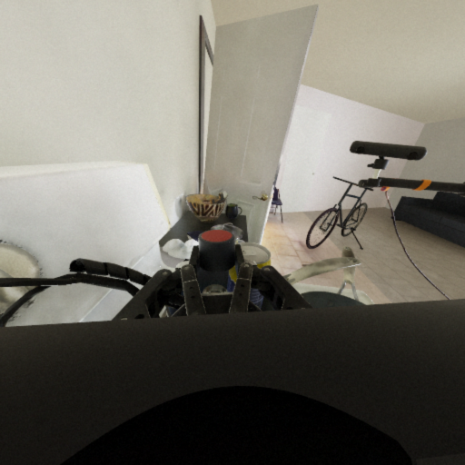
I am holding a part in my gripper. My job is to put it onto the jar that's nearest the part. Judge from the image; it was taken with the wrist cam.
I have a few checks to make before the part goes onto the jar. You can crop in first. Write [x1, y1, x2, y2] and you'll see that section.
[150, 220, 280, 350]
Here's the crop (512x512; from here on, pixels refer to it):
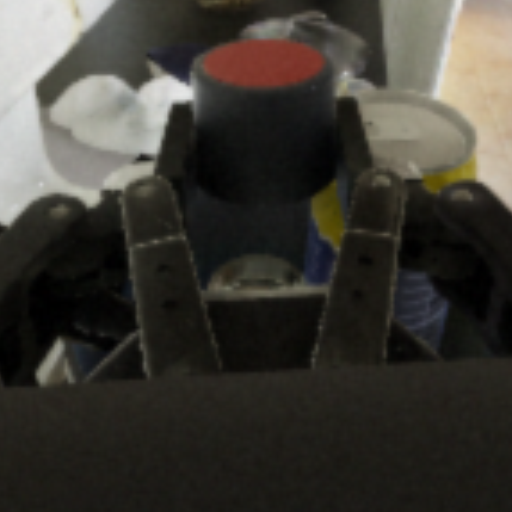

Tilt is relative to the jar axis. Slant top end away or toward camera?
toward

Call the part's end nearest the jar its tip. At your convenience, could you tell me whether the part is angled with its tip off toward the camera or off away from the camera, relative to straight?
Toward

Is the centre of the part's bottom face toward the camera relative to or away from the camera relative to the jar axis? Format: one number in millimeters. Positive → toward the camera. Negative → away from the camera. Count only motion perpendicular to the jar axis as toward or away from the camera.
-1.8
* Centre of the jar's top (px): (258, 289)
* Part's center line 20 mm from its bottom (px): (265, 105)
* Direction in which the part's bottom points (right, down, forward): [-0.02, 0.93, 0.37]
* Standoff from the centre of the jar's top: 48.5 mm
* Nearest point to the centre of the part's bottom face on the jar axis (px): (266, 168)
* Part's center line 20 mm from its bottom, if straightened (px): (269, 107)
